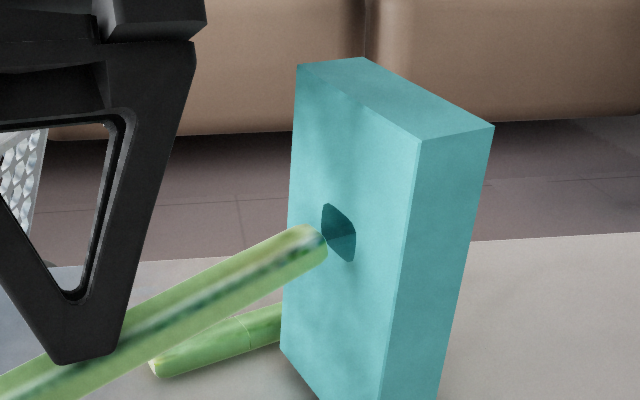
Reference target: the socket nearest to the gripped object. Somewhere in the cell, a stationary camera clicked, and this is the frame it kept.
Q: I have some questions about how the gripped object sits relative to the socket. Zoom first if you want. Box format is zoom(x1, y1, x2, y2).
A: zoom(130, 100, 430, 400)
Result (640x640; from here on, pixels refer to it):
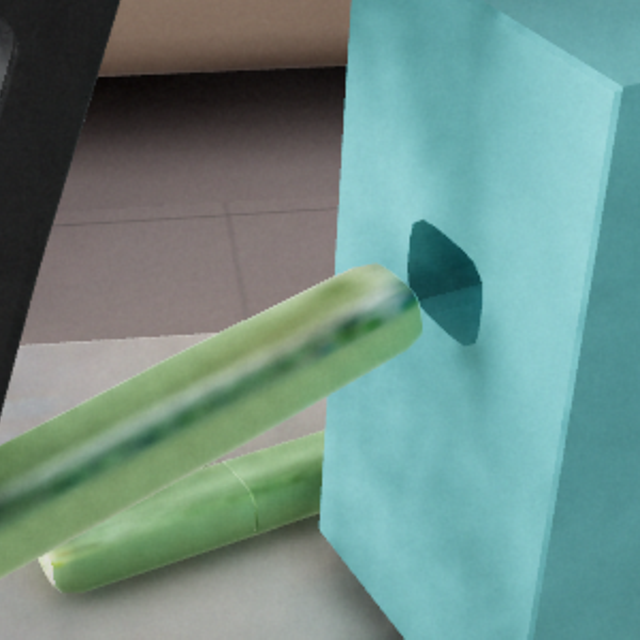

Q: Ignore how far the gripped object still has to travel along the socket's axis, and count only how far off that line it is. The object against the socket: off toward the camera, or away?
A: toward the camera

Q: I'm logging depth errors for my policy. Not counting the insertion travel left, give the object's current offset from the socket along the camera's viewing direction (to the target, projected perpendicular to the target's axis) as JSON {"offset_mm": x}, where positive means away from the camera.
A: {"offset_mm": -1.5}

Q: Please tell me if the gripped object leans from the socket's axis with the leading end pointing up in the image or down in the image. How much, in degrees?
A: Up, 12.5°

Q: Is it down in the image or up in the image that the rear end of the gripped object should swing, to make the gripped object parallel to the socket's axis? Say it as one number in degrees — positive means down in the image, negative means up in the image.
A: -12.5

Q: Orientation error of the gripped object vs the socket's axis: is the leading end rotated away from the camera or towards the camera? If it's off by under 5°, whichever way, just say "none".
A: Towards

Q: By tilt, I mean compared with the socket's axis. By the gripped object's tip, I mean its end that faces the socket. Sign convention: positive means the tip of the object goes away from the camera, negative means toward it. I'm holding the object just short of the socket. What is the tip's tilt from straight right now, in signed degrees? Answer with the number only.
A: -7.7
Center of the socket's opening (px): (443, 282)
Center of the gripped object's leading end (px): (403, 295)
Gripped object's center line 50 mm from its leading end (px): (74, 470)
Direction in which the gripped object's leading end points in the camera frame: [0.83, -0.42, 0.37]
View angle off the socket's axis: 60.1°
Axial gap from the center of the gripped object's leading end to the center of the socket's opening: 0.77 cm
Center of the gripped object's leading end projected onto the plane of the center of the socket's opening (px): (449, 283)
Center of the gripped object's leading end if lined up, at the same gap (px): (397, 294)
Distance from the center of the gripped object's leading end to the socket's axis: 0.15 cm
